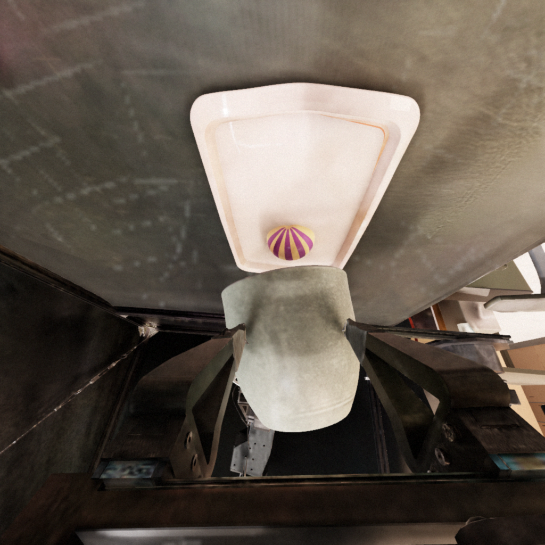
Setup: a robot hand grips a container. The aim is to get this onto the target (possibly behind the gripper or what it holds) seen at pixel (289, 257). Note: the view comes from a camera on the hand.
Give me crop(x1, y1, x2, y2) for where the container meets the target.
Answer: crop(180, 170, 400, 390)
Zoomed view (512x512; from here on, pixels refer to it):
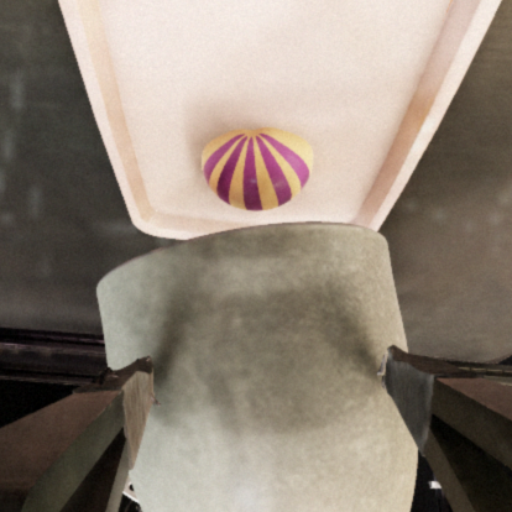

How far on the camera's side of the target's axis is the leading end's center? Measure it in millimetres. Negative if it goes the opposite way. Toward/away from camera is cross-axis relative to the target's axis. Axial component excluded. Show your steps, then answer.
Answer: Leading end at (242, 272), target at (255, 203)
Gap along the axis ≈ 38.7 mm
Pushed straight on, it lands at (247, 200)
Its miss has a component of 2.7 px nearer to the camera
Scale that way ≈ 1.18 px/mm
Offset = 2.7 / 1.18 = 2.3 mm
Final answer: 2.3

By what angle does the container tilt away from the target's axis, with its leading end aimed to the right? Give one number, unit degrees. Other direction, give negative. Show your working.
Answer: Leading end at (242, 272)
50 mm back along its center line: (262, 390)
If it were straight, that would be at (235, 388)
The difference has a component of 27.5 px to the right
At about 2.52 px/mm, that's 27.5 / 2.52 = 10.9 mm
Its rear end leans asin(10.9 / 50) = 13° that way, so its leading end points to the left
Final answer: -13

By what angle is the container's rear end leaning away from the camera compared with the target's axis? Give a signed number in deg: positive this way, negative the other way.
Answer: 12

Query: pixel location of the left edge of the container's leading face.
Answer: (103, 293)

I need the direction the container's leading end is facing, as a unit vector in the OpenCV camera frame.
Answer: [-0.14, -0.94, 0.32]

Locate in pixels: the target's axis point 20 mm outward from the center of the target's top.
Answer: (253, 239)

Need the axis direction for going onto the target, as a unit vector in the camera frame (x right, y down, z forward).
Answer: [0.09, -0.86, 0.50]
